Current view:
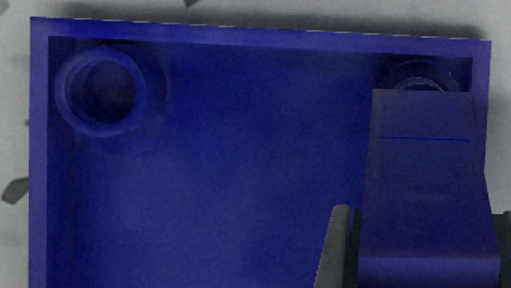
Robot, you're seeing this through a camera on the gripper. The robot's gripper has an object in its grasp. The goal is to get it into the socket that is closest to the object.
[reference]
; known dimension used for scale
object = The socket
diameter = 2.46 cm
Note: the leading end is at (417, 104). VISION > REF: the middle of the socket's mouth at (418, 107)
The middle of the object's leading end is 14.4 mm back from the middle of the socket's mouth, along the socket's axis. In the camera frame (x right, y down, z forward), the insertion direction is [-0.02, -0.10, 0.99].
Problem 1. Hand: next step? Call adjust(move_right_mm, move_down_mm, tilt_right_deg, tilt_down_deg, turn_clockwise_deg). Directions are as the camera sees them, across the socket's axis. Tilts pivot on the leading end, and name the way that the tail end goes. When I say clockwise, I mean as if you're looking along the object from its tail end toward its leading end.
adjust(0.1, 2.2, -2, -17, 0)
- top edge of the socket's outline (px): (418, 72)
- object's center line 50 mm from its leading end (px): (420, 167)
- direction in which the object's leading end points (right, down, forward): [-0.05, -0.38, 0.92]
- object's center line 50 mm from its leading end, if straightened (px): (414, 119)
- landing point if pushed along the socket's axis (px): (418, 101)
